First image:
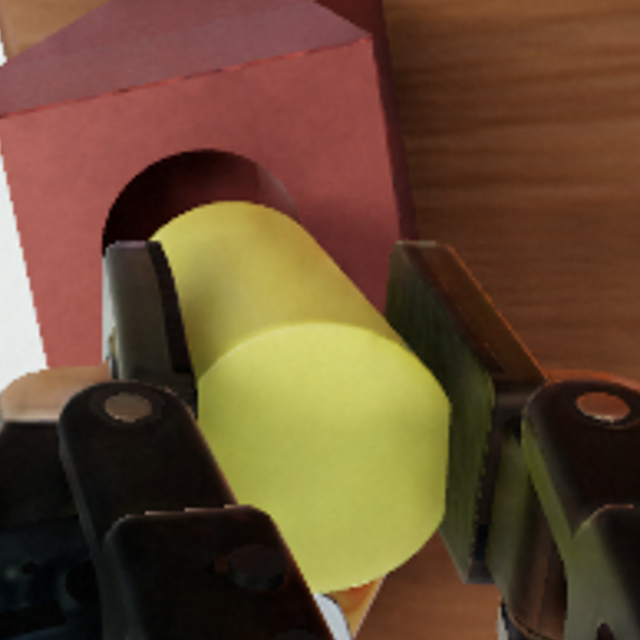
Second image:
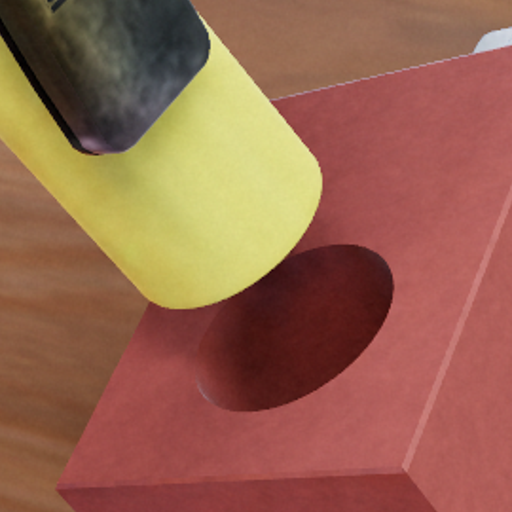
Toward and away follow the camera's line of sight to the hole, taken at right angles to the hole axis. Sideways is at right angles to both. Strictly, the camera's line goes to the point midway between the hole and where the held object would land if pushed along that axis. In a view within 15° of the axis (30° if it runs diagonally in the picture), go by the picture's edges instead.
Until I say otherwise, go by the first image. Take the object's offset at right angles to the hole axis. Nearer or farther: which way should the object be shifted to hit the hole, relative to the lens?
Nearer

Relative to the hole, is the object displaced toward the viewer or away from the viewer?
Away from the viewer

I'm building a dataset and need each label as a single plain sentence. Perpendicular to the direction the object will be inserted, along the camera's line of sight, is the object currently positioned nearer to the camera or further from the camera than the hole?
It is positioned further from the camera.

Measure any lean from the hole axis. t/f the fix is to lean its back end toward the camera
false

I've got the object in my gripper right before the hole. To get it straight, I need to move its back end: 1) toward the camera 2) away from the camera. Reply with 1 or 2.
2
